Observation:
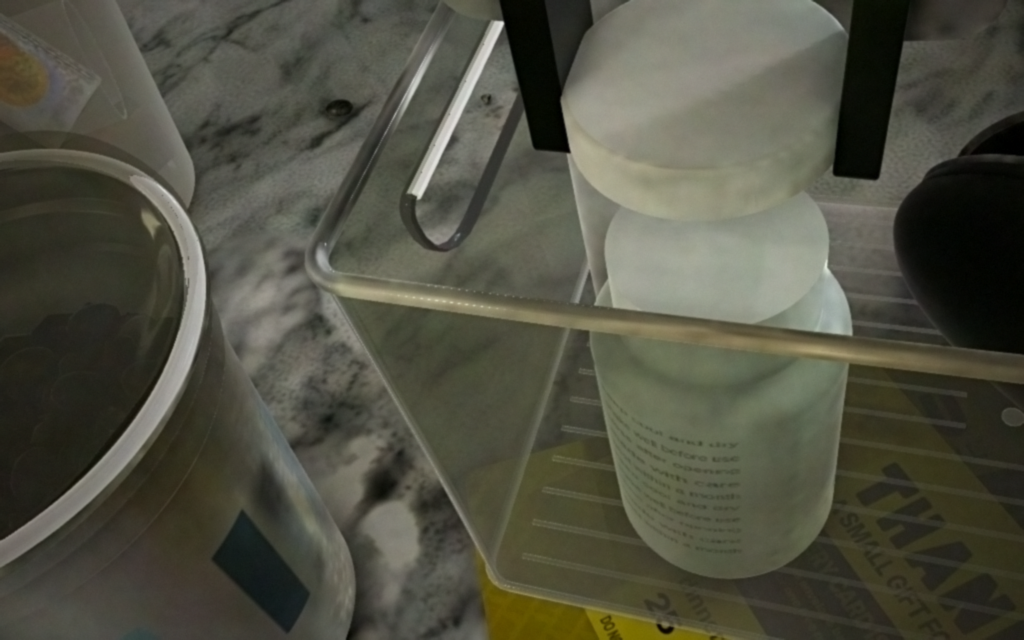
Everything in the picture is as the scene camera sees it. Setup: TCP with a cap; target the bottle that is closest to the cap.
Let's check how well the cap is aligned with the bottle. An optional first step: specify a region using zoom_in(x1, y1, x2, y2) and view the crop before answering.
zoom_in(500, 0, 930, 430)
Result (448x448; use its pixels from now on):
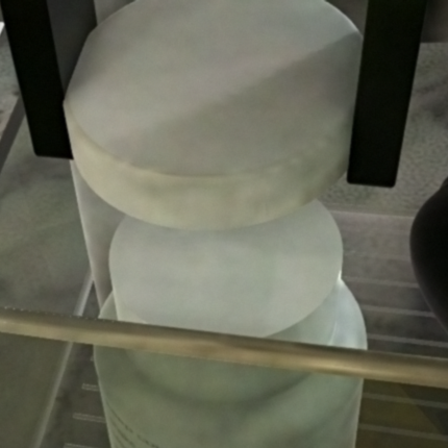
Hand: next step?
Shift the cap 5.3 mm nearer to the camera. Then slide it straight on.
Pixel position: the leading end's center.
[214, 123]
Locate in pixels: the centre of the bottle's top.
[223, 250]
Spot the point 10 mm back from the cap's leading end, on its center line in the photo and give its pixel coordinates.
[211, 74]
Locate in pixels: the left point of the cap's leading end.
[70, 135]
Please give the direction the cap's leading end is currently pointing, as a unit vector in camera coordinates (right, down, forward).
[0.19, 0.59, 0.78]
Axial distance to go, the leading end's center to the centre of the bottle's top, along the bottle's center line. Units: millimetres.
25.1 mm
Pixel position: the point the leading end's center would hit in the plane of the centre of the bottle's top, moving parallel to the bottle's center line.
[219, 228]
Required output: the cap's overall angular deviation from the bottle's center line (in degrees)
0.4
